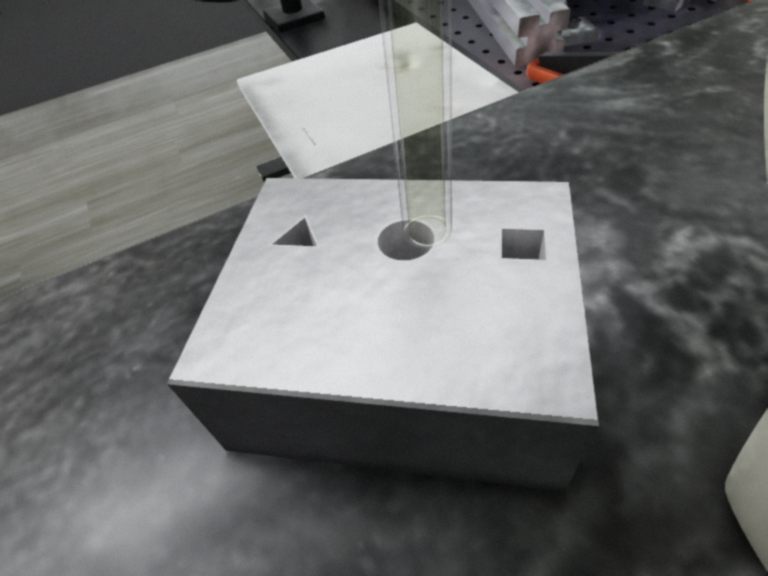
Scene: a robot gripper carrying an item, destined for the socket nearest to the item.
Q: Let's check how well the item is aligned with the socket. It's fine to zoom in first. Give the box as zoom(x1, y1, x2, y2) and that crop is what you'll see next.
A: zoom(300, 80, 580, 360)
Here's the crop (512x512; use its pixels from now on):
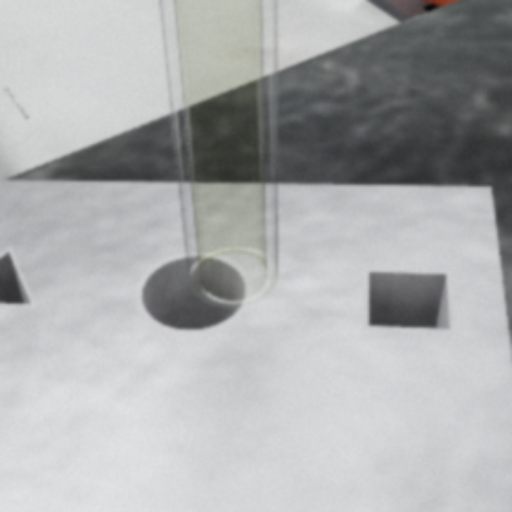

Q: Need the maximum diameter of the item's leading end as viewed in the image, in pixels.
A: 89 px

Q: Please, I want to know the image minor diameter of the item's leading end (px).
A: 61 px

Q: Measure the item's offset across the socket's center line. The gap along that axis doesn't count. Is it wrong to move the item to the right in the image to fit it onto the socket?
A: Yes

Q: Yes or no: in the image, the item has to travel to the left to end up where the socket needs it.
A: Yes

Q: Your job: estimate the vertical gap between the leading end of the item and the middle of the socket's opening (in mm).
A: 9.7 mm

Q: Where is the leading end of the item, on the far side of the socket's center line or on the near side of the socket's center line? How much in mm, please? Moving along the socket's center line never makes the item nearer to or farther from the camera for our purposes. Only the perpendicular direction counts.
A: Near side, 8.0 mm

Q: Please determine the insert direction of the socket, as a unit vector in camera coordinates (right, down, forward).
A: [0.10, 0.64, 0.76]

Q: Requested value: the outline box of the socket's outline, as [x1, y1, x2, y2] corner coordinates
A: [141, 256, 245, 329]

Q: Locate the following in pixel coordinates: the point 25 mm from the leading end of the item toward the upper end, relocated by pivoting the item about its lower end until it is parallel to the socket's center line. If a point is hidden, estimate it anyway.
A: x=222, y=87

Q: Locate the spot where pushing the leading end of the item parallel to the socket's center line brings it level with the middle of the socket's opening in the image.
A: x=235, y=333

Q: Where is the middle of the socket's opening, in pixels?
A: x=193, y=291

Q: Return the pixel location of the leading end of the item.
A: x=233, y=276

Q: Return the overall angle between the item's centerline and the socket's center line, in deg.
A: 0.1°
